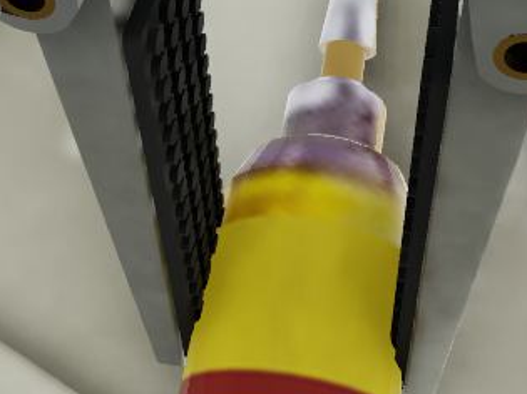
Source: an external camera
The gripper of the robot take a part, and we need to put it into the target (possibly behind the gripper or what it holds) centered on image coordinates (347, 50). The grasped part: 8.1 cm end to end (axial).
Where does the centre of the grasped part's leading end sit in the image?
(345, 51)

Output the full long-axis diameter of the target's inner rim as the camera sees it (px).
47

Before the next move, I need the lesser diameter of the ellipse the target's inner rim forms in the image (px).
15

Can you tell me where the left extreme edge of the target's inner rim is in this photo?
(323, 47)

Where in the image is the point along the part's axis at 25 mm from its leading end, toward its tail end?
(325, 173)

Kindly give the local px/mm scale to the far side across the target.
1.8

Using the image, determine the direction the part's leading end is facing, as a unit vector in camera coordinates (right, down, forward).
[0.13, -0.84, 0.53]

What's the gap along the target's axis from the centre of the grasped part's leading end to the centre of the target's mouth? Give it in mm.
1.6 mm

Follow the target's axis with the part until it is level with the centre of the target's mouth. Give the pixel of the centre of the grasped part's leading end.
(346, 43)

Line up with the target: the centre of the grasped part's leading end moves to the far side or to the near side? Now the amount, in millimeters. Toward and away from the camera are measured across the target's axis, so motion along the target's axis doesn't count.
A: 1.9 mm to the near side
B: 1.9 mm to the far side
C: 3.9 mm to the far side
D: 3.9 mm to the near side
C

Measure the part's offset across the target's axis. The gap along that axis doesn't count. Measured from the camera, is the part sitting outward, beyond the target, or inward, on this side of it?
Inward

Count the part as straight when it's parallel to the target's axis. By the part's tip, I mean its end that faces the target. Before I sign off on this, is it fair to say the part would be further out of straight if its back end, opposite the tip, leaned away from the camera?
No

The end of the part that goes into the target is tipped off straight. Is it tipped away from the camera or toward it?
away
